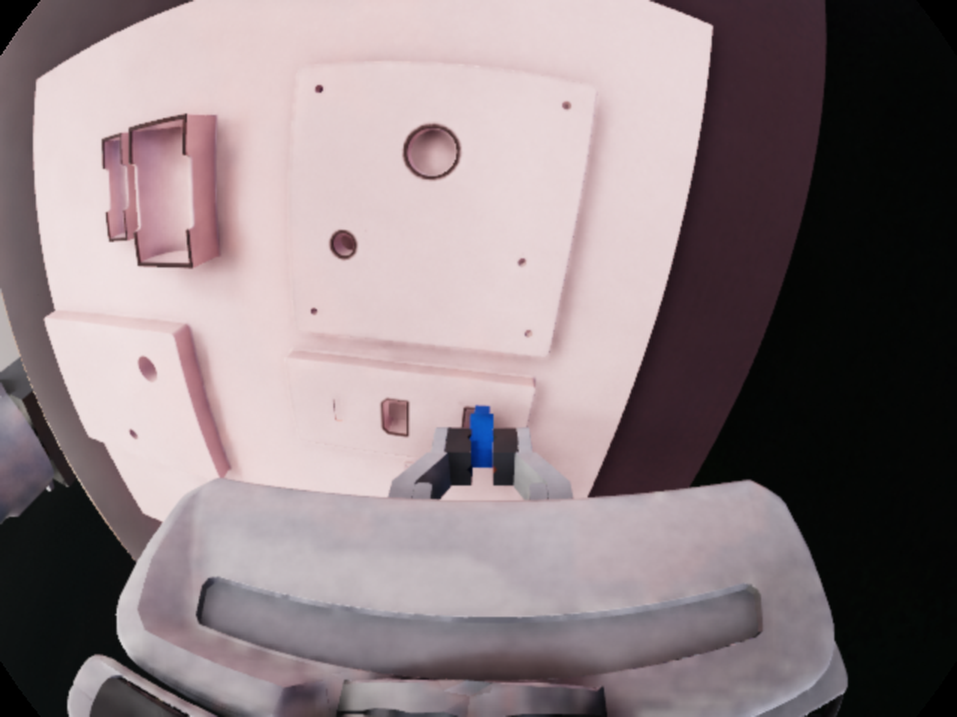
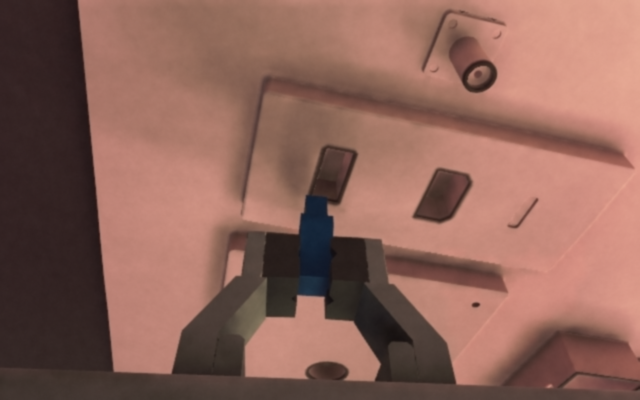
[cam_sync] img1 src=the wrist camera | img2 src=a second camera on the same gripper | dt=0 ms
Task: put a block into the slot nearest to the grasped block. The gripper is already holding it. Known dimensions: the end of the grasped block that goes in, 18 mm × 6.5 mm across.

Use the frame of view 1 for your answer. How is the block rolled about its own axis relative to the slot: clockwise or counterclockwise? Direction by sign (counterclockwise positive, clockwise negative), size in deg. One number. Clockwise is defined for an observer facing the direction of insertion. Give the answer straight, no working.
8
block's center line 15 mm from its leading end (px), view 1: [482, 442]
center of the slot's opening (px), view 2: [332, 176]
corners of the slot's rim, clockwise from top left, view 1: [465, 408], [484, 410], [479, 443], [461, 441]
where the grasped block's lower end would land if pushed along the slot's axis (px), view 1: [482, 411]
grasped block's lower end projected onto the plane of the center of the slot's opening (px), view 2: [314, 197]

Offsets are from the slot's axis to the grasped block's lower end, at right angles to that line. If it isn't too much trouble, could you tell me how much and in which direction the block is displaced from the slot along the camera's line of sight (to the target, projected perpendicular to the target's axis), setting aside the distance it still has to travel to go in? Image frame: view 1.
9.4 mm toward the camera
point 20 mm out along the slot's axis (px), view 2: [333, 221]

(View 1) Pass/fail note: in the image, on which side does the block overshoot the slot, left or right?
Right

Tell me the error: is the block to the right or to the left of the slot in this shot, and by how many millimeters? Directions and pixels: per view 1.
To the right, 4.5 millimeters
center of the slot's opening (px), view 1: [472, 426]

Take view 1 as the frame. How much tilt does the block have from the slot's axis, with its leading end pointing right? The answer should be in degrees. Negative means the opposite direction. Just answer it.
1
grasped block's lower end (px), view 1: [482, 422]
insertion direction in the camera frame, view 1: [0.01, -0.48, 0.88]

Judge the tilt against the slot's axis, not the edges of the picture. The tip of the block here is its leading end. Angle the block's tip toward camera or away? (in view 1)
toward

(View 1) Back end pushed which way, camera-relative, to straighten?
Away from the camera.
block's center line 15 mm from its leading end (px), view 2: [313, 254]
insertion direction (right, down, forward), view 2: [0.00, -0.66, 0.75]
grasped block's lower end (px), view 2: [313, 215]
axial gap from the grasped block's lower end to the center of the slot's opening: 8.4 mm
